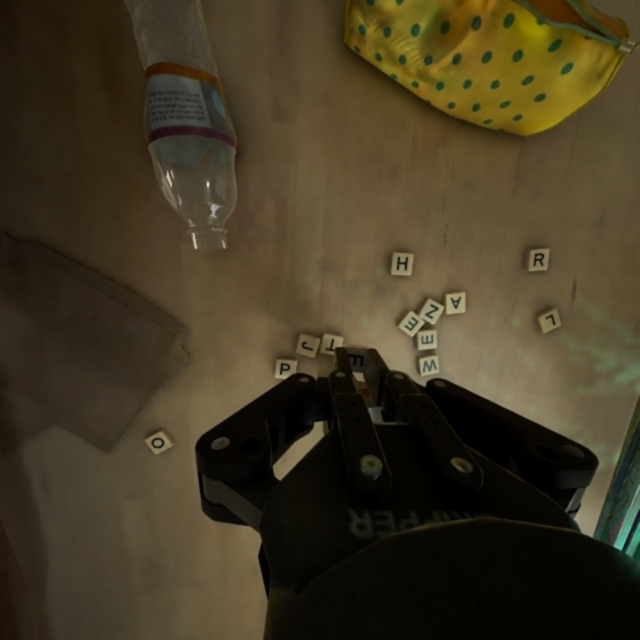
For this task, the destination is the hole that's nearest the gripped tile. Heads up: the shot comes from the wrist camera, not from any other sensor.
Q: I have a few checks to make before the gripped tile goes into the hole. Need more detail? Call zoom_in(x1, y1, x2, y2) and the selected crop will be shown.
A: zoom_in(300, 310, 400, 410)
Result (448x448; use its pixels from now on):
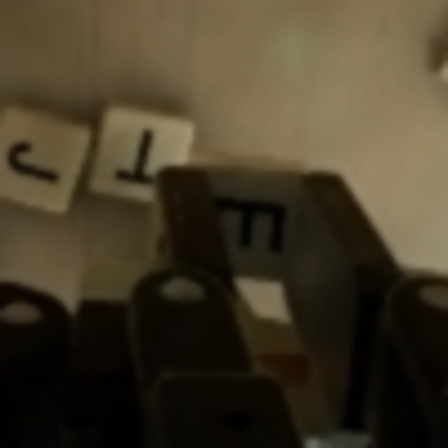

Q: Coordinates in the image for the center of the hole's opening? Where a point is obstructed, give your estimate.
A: (241, 368)

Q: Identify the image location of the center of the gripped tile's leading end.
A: (238, 274)

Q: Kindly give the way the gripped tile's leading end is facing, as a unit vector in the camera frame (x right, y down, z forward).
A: [-0.05, 0.96, 0.27]

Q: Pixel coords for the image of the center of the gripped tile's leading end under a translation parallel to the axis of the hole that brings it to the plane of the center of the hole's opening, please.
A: (232, 356)

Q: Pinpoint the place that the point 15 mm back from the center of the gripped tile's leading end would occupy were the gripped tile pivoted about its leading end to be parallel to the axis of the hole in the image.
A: (245, 182)

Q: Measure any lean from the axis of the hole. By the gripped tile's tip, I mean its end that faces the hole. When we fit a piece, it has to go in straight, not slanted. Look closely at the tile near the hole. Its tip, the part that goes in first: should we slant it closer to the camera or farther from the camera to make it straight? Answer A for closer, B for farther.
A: A

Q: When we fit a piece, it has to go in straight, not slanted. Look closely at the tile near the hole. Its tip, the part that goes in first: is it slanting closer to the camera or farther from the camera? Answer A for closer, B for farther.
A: B

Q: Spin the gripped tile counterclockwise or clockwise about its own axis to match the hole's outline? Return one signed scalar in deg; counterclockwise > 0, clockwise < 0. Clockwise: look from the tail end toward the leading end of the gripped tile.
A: 12

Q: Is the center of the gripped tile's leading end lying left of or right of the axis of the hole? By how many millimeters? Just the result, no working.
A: Left, 1.6 mm
